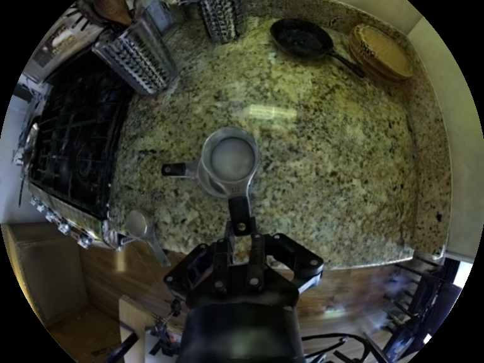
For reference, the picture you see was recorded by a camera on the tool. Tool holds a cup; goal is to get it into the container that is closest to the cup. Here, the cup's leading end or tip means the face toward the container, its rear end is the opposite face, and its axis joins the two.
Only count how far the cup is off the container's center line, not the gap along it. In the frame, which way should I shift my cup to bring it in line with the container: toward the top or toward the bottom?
bottom

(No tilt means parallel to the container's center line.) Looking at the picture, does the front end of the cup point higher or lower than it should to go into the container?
higher

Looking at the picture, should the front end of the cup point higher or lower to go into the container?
lower

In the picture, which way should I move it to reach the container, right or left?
left

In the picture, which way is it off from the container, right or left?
right
